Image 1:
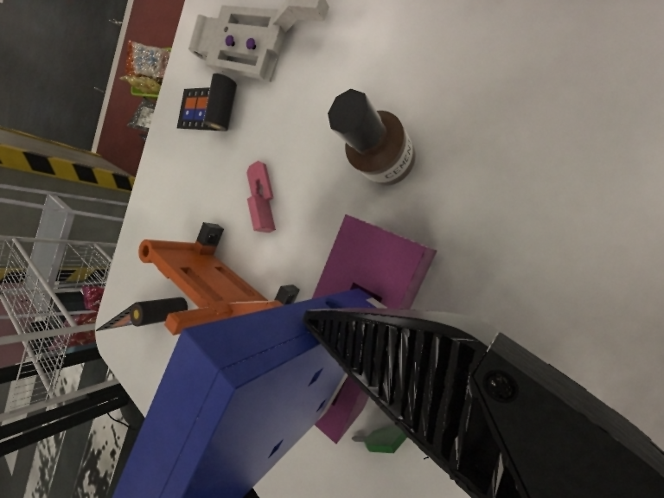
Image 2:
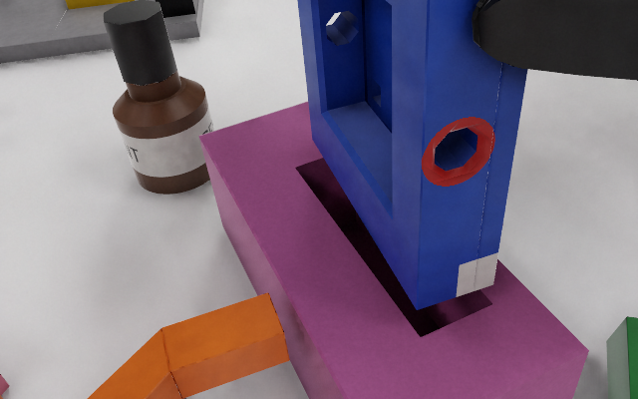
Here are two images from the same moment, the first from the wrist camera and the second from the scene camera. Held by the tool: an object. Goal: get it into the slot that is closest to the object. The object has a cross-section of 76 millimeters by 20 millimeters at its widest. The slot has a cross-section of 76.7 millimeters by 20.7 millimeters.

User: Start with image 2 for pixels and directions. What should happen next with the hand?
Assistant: Turn the object 6° counterclockwise, as seen from its tail end. Move the object 2.8 mm left and 1.5 mm towards the camera. Then push it straight in.
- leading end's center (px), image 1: (342, 351)
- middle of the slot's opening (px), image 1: (343, 344)
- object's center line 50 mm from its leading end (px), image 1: (292, 385)
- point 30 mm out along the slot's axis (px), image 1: (318, 359)
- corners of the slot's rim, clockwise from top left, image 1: (353, 282), (382, 297), (334, 406), (309, 386)
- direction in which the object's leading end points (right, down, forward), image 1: [0.46, 0.04, 0.89]
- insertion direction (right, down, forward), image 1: [0.47, 0.05, 0.88]
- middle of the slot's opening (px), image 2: (379, 225)
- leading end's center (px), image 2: (388, 200)
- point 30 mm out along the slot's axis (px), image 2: (376, 139)
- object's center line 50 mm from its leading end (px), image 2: (387, 31)
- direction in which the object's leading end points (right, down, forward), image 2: [0.08, 0.76, 0.64]
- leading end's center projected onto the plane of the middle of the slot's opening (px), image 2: (389, 221)
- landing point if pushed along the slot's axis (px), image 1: (347, 347)
